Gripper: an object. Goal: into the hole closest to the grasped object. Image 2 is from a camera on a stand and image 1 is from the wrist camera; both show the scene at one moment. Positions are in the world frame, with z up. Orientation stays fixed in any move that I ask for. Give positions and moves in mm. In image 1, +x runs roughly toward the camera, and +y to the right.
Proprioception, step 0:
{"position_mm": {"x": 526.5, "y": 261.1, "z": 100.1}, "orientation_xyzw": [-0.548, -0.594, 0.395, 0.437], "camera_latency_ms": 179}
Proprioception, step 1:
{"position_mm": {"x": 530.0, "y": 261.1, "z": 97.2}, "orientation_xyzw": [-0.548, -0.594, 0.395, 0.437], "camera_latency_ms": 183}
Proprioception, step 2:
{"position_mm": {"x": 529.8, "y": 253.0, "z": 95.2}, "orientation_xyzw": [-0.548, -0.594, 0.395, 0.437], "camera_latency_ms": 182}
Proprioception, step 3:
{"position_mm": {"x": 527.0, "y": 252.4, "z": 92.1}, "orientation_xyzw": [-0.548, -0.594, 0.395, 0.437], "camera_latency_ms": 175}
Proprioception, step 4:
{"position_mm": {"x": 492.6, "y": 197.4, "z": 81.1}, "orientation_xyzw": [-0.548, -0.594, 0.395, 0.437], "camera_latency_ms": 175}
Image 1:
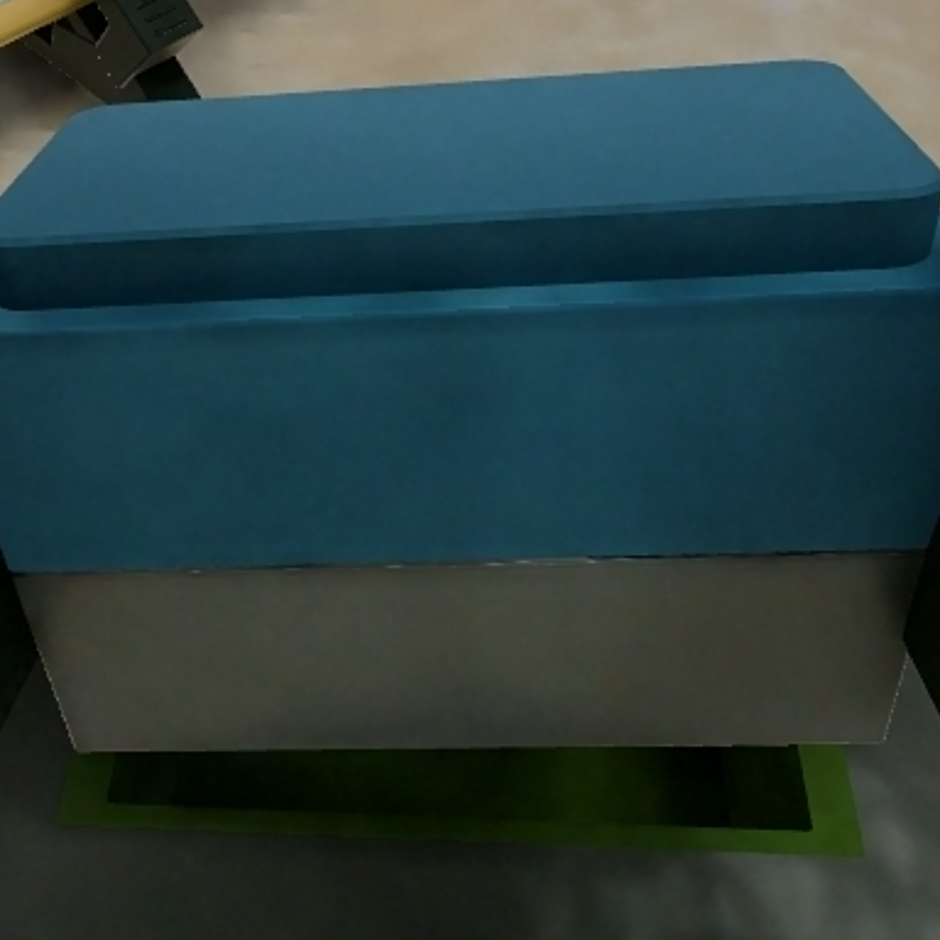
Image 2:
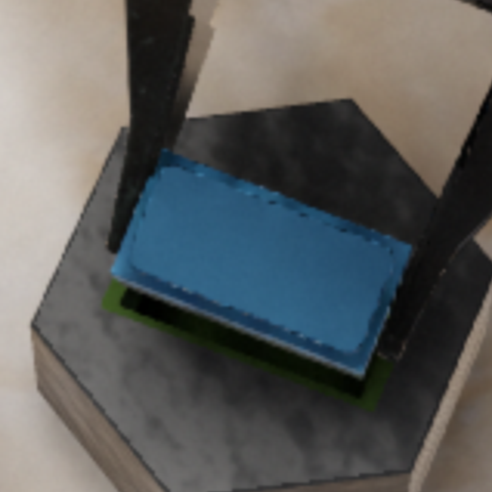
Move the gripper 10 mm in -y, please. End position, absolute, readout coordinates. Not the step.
{"x": 492.6, "y": 187.4, "z": 81.1}
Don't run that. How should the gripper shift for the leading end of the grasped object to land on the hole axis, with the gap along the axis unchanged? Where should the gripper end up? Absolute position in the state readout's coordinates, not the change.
{"x": 491.1, "y": 196.9, "z": 81.1}
